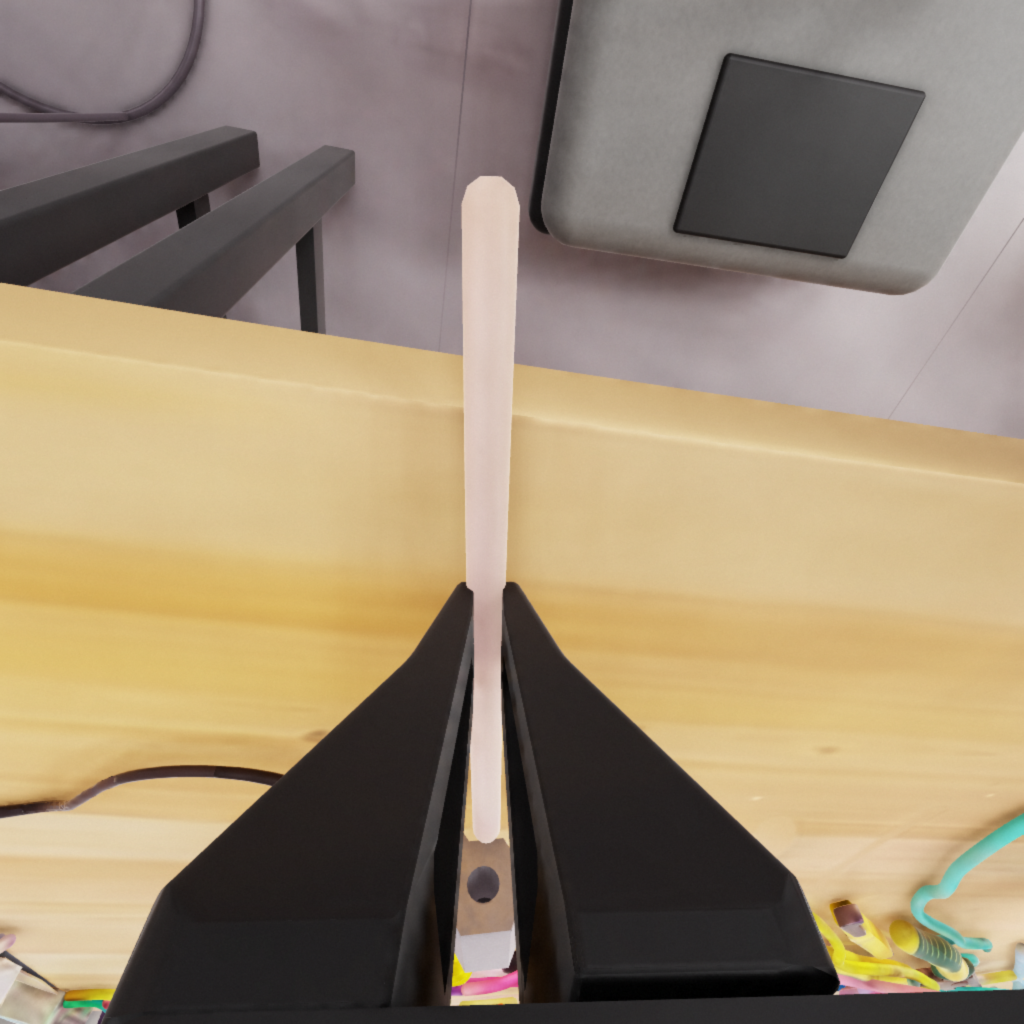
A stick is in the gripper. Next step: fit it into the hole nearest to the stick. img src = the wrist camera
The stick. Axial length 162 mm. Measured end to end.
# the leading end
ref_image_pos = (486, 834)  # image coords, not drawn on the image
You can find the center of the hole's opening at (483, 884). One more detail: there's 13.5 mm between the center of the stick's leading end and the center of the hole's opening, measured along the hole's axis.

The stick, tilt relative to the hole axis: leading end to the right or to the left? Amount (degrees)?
0.8 degrees left
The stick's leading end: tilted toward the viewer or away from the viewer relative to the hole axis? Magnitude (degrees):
6.6 degrees toward
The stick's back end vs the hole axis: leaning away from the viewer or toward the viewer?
Away
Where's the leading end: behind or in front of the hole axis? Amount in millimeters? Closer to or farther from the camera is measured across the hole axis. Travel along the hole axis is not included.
8.3 mm behind
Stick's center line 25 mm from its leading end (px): (486, 784)
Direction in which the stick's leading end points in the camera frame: [-0.03, 0.84, 0.54]
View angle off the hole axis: 16.9 degrees
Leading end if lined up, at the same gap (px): (482, 867)
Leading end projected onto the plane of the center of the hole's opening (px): (486, 852)
